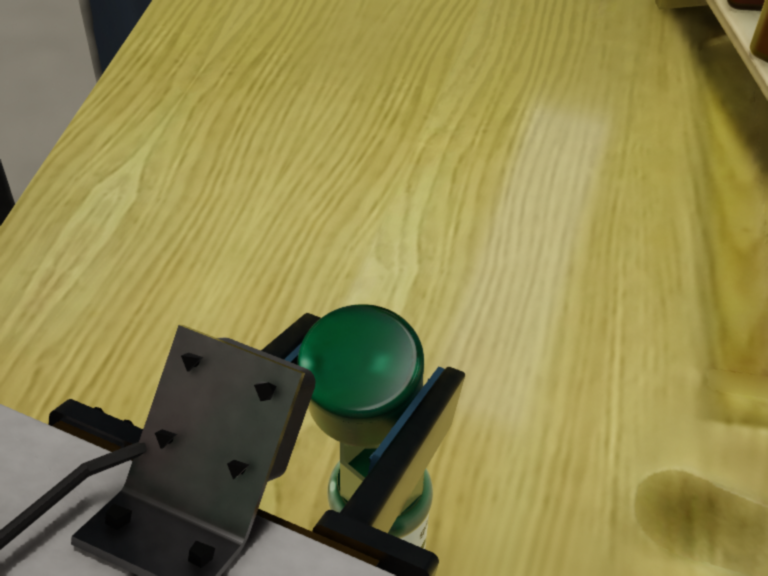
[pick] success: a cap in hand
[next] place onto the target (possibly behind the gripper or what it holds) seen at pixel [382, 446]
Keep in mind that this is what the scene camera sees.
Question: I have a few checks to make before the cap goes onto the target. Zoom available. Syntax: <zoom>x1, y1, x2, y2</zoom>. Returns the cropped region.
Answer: <zoom>250, 290, 490, 530</zoom>
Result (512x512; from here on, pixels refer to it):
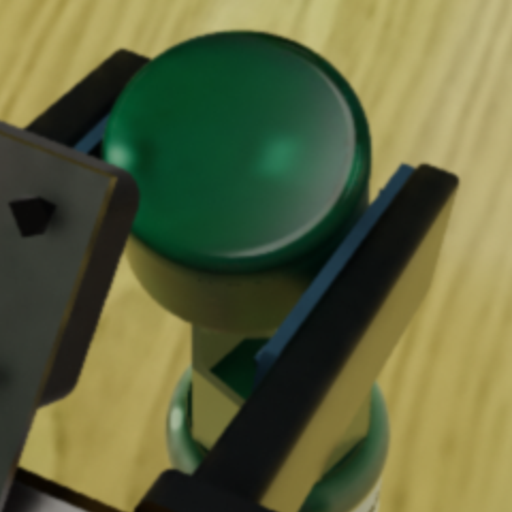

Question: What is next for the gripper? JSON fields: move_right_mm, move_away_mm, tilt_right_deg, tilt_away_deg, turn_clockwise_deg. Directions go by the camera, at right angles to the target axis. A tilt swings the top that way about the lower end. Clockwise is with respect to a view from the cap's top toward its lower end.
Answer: {"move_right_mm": 5.9, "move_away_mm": 2.7, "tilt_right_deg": 3, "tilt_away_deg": 11, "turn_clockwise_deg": 0}

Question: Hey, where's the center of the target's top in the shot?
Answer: [283, 333]

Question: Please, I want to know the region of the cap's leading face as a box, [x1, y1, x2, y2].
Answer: [121, 107, 369, 334]

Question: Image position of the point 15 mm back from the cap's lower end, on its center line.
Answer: [238, 171]

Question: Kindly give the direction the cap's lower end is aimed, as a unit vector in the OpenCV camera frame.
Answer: [0.04, 0.50, 0.87]

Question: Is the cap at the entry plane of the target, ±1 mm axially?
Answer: No

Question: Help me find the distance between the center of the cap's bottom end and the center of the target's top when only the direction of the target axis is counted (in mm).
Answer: 32.9

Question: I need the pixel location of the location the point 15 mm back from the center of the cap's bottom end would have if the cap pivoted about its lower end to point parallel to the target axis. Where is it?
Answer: [246, 151]

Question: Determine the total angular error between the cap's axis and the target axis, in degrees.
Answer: 12
